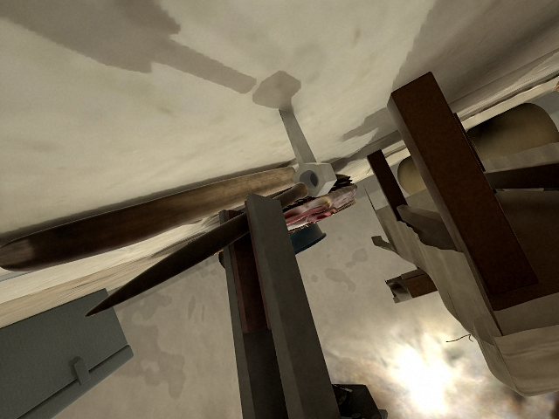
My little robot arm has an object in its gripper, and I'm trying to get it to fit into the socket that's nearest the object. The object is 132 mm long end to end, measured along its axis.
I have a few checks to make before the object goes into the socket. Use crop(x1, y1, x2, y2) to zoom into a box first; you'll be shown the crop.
crop(240, 150, 340, 250)
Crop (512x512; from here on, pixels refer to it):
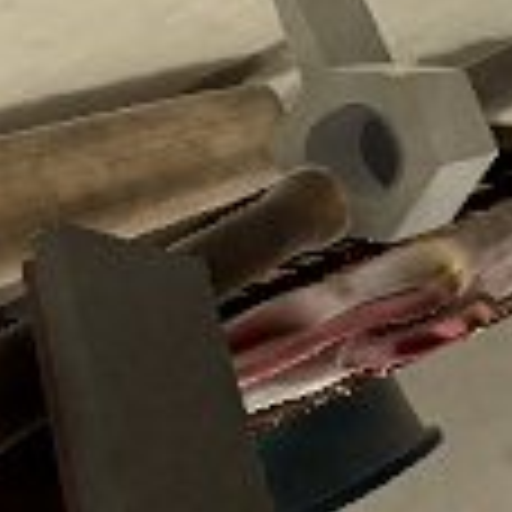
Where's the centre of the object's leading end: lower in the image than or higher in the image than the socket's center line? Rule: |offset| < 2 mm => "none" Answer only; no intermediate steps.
lower
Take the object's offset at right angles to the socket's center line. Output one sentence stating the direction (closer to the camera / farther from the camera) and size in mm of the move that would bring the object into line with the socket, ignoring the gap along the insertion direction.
Move it 3.2 mm closer to the camera.
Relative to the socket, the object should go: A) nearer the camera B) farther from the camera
A
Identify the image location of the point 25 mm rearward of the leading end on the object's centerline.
(230,255)
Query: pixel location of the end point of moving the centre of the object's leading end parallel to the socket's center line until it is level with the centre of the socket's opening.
(339,199)
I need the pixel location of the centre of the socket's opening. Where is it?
(351,155)
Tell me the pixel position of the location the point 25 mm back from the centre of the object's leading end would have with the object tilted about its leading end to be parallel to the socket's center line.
(218,230)
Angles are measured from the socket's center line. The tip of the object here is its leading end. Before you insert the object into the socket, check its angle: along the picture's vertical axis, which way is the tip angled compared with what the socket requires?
Up
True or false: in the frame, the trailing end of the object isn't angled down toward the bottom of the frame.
False
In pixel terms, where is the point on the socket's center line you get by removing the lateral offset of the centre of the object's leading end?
(326,159)
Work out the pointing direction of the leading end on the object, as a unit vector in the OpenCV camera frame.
[0.47, -0.30, 0.83]
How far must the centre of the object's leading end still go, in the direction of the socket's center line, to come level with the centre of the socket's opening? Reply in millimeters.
7.5 mm
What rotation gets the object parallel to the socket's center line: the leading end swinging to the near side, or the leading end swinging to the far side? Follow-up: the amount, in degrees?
2 degrees to the near side
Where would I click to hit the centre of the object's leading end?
(314,205)
